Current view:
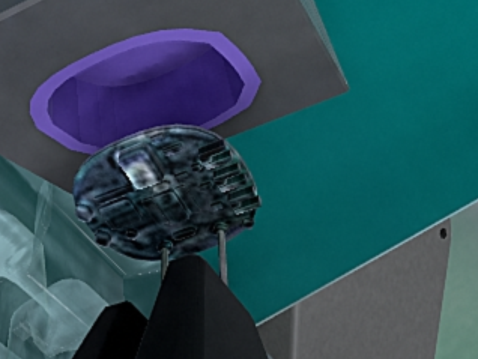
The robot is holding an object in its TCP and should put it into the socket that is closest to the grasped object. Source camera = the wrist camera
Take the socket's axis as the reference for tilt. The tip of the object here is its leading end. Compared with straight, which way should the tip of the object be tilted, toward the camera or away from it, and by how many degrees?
Toward the camera, 24.9°

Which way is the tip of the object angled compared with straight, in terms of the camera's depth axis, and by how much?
Away from the camera, 24.9°

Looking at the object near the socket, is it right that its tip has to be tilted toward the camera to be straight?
Yes

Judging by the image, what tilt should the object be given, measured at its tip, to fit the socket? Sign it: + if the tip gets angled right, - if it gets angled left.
-11.7°

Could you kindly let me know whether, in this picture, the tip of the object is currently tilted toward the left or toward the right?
The tip is tilted toward the right.

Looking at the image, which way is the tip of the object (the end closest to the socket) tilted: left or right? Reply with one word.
right
